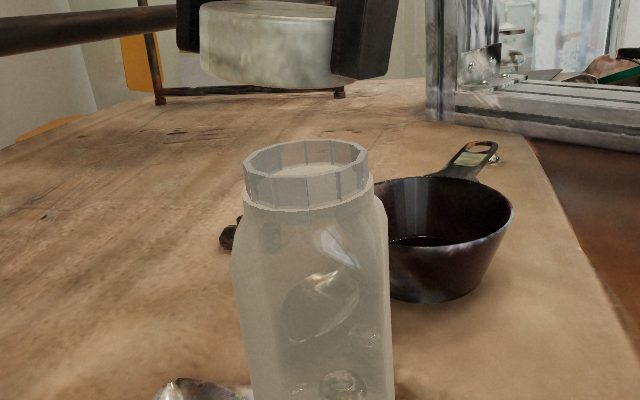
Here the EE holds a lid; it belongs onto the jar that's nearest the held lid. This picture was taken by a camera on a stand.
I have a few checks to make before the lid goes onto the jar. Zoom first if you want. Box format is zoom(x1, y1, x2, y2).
zoom(150, 0, 440, 290)
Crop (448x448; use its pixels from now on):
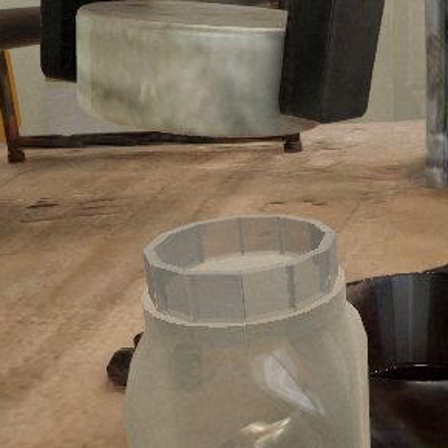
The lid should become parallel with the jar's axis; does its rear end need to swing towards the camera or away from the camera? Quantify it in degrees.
3° away
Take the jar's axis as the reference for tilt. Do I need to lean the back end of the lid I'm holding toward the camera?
No.
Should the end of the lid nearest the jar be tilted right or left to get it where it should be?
right
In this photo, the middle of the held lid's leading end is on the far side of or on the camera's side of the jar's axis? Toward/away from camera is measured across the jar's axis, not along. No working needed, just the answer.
Camera's side
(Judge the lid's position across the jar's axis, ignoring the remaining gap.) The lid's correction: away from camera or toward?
Away from the camera.
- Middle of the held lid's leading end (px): [202, 111]
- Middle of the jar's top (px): [239, 240]
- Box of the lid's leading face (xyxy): [77, 90, 324, 139]
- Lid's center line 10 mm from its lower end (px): [205, 49]
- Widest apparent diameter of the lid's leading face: 248 px
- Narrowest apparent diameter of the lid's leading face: 47 px
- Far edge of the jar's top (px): [235, 214]
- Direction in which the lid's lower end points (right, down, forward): [-0.08, 0.91, 0.42]
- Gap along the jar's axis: 24.0 mm
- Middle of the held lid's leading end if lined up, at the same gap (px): [225, 107]
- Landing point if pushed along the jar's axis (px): [218, 247]
